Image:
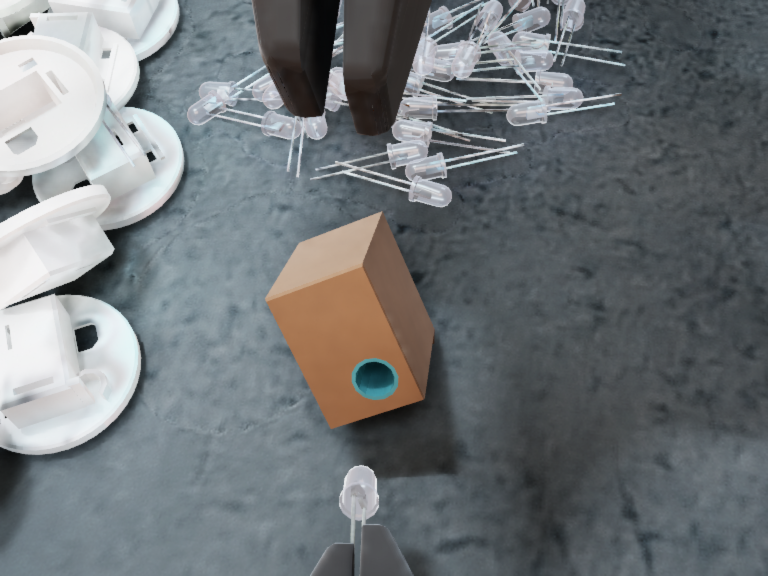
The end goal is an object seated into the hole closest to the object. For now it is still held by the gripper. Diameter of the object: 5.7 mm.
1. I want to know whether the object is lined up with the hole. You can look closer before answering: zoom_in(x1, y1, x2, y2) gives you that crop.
zoom_in(170, 196, 550, 576)
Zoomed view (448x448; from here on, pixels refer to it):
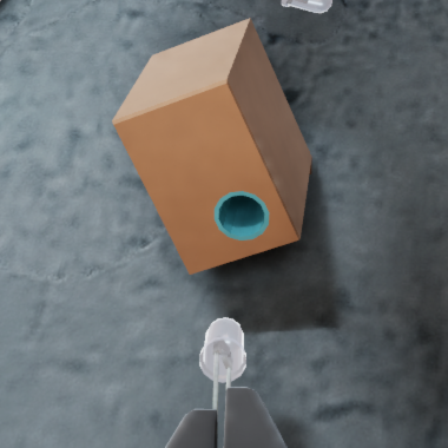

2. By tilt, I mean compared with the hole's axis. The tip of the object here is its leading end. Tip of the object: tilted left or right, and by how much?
Left by 4°

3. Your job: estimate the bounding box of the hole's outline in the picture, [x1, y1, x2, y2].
[218, 195, 264, 236]

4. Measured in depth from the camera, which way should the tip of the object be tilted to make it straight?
Toward the camera

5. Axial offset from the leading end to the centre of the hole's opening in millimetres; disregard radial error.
12.4 mm

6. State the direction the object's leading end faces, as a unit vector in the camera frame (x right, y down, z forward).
[0.01, -0.25, 0.97]

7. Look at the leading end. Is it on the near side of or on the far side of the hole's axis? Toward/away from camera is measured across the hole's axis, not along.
Far side

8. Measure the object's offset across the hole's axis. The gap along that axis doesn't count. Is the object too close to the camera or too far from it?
Too far

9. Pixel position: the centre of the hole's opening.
(241, 216)

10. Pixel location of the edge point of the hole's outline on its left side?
(218, 210)

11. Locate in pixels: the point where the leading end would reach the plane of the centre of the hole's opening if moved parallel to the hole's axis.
(237, 277)

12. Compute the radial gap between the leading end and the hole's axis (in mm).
9.7
